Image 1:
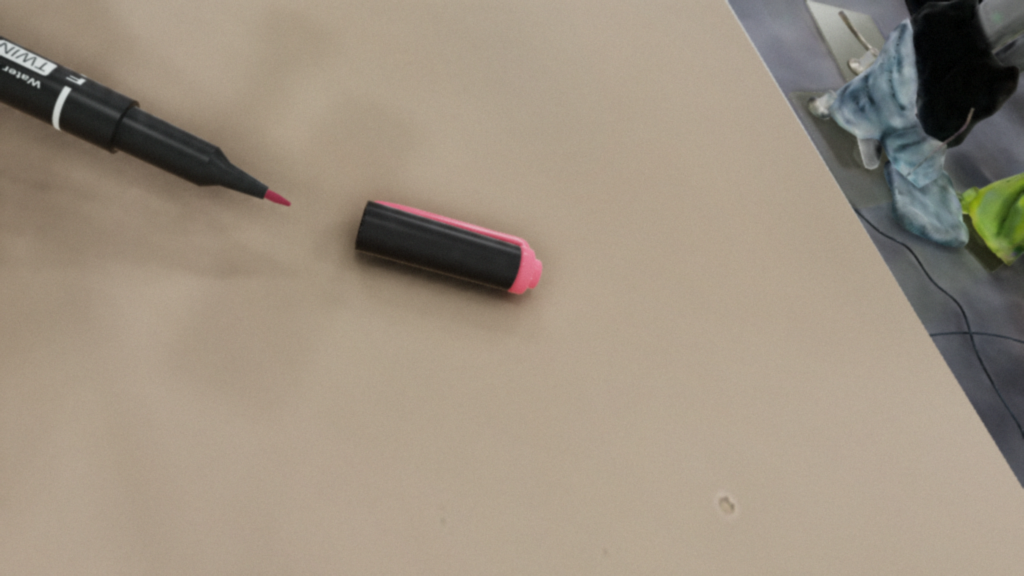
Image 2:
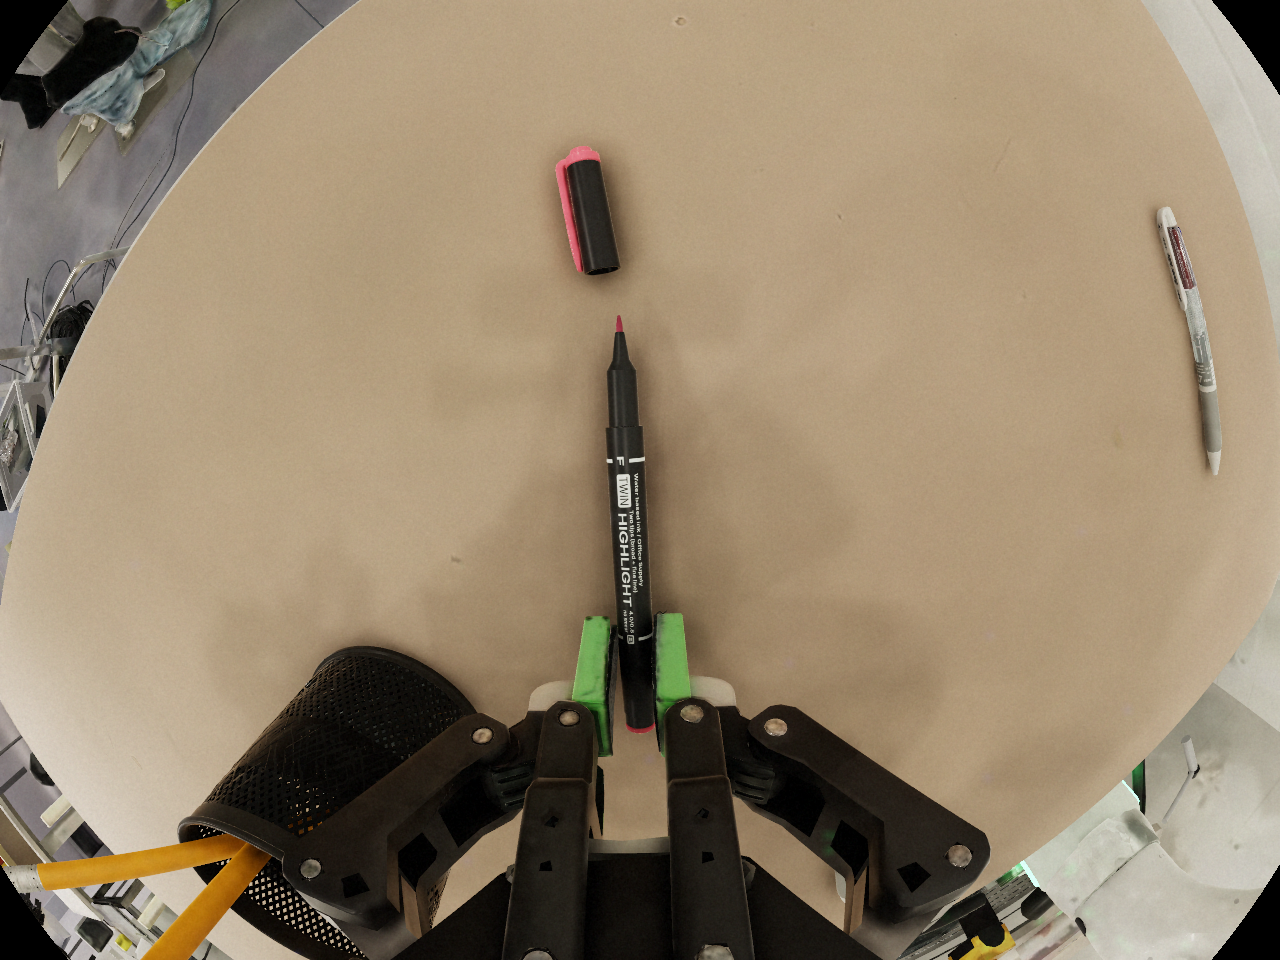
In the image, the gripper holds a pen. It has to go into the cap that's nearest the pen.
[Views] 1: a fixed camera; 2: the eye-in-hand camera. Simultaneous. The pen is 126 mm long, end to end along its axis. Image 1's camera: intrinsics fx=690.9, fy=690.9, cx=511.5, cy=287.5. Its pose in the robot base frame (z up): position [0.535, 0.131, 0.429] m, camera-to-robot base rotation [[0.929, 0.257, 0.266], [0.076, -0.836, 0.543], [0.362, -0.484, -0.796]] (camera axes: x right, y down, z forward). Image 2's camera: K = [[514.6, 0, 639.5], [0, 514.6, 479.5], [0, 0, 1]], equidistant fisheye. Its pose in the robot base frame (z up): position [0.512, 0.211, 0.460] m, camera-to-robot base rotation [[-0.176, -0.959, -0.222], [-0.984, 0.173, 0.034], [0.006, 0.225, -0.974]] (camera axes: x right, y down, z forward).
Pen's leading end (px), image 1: x=290, y=205
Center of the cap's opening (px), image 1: x=360, y=224
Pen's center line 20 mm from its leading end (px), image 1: x=187, y=156
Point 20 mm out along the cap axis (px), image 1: x=259, y=196
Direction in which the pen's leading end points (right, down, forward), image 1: [0.87, 0.41, 0.28]
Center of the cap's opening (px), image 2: x=602, y=270
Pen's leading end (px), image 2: x=618, y=314
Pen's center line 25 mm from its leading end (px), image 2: x=623, y=404
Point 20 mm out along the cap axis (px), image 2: x=615, y=338
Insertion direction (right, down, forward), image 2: [-0.18, -0.96, -0.22]
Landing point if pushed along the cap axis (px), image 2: x=610, y=267
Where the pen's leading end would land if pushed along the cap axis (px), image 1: x=361, y=225
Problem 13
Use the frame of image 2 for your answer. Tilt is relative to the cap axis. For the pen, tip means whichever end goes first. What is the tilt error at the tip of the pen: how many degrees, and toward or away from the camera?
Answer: 6° away from the camera
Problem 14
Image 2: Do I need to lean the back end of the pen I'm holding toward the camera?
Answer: No.
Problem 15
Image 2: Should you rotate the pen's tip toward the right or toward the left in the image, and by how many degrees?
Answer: Toward the left, 8°
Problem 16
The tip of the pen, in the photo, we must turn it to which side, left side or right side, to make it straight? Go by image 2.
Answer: left
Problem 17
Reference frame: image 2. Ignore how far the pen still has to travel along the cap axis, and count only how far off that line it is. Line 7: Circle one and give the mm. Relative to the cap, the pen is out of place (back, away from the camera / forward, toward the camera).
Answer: Forward, toward the camera, 3.2 mm
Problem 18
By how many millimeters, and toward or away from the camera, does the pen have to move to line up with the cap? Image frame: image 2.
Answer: 3.2 mm away from the camera.
